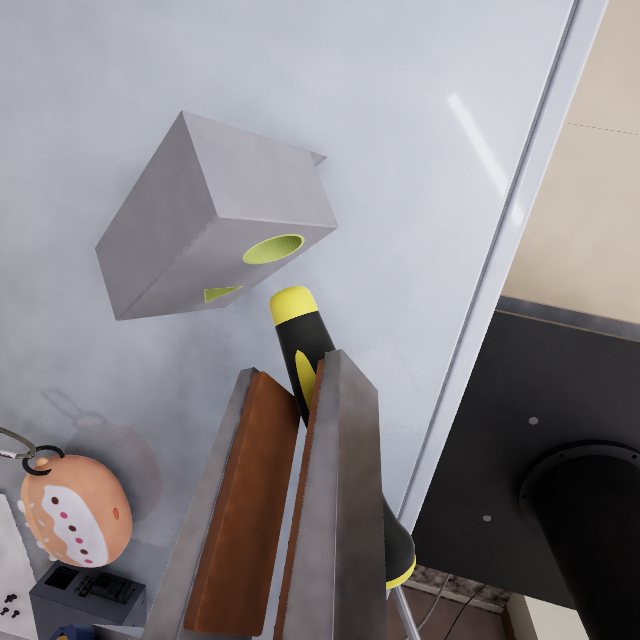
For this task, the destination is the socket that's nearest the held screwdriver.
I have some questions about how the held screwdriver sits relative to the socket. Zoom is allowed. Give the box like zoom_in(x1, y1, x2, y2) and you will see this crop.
zoom_in(140, 160, 360, 380)
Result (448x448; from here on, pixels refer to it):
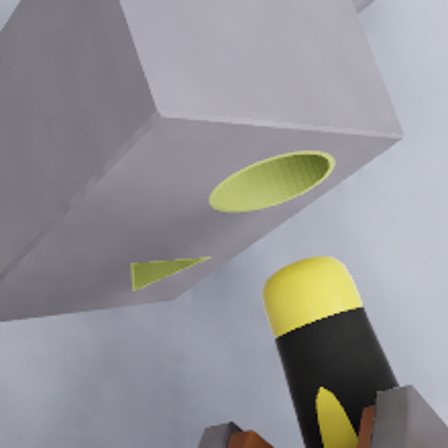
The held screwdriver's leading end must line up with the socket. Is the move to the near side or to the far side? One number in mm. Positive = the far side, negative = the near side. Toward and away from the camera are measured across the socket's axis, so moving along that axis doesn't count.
-0.1
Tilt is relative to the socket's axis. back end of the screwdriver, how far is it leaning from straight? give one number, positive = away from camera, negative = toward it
+3.6°
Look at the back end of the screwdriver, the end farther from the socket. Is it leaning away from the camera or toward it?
Away
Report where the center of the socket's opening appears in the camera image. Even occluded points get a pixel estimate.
x=273, y=183
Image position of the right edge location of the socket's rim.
x=329, y=163
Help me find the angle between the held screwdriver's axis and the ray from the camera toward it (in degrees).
79.8 deg
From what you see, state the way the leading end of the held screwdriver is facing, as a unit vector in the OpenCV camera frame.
[-0.35, -0.93, 0.07]
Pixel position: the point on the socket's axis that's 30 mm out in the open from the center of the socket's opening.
x=342, y=376
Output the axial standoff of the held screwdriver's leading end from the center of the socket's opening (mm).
12.5 mm
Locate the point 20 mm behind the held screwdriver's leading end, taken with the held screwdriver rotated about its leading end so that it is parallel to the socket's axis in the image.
x=344, y=394
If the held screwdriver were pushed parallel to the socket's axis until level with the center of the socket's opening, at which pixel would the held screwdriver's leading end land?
x=268, y=185
